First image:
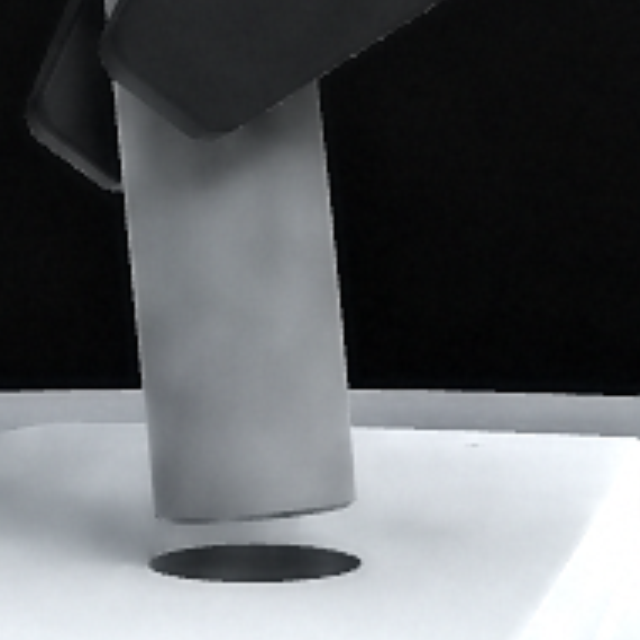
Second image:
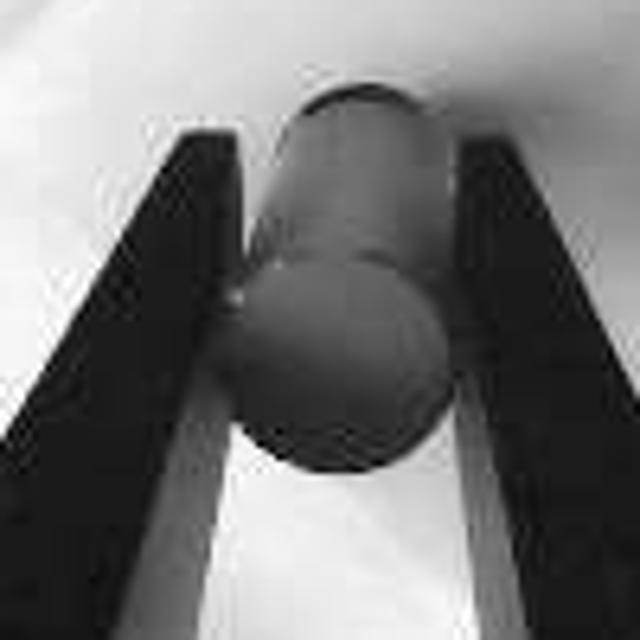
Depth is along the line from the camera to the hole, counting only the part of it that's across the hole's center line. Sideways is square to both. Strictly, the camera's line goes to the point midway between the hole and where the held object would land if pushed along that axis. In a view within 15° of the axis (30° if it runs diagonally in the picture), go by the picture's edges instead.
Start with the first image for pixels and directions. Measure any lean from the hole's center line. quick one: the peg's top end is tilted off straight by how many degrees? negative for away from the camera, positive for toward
-3.5°
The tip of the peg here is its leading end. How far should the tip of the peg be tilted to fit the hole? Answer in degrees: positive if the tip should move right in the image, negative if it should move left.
-4.3°
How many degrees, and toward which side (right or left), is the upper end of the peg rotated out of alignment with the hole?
4.3° to the left
